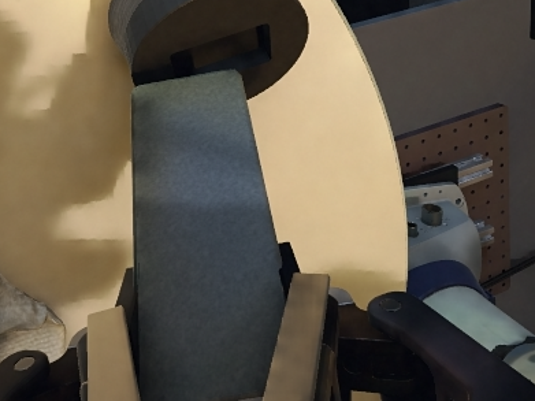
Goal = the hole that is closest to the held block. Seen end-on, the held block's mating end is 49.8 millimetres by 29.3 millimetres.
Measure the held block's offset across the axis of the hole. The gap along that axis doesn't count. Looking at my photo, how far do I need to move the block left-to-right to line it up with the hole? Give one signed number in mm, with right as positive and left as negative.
+21.6 mm

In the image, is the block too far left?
Yes

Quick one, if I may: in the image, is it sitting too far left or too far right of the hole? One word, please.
left

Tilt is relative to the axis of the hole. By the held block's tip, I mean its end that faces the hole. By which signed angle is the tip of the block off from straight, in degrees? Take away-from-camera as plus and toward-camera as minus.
+7°

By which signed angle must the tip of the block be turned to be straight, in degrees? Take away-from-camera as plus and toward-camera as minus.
-7°

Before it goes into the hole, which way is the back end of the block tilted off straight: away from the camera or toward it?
The back end is tilted 7° toward the camera.

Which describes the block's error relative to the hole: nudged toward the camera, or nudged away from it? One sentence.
It's nudged toward the camera.

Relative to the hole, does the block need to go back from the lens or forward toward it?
Back from the lens, 11.2 mm.

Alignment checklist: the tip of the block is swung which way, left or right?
right

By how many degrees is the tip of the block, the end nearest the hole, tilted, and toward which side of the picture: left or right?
9° to the right
